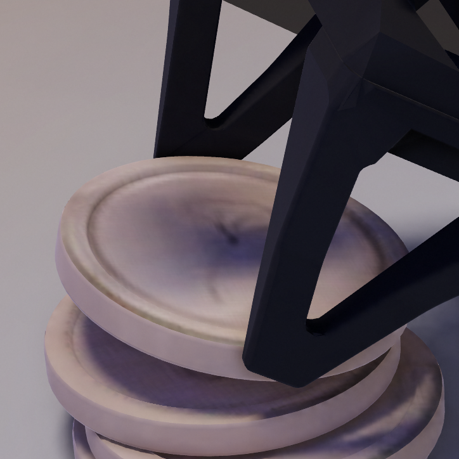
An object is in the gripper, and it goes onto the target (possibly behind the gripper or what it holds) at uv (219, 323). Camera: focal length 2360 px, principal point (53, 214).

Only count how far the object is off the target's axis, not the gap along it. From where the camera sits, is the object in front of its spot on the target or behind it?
behind
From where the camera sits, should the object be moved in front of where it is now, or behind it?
in front
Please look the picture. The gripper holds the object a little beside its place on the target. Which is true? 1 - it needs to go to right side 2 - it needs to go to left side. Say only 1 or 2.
2
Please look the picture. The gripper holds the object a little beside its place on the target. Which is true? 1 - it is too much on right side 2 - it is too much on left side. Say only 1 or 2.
1
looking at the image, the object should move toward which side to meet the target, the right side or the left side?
the left side
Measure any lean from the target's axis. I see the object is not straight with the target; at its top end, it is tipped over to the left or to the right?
It is tipped to the right.
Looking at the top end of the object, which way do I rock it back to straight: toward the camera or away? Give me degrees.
Away from the camera, 2°
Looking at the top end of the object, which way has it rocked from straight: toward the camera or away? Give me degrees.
Toward the camera, 2°
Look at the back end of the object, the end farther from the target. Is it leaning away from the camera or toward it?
Toward it
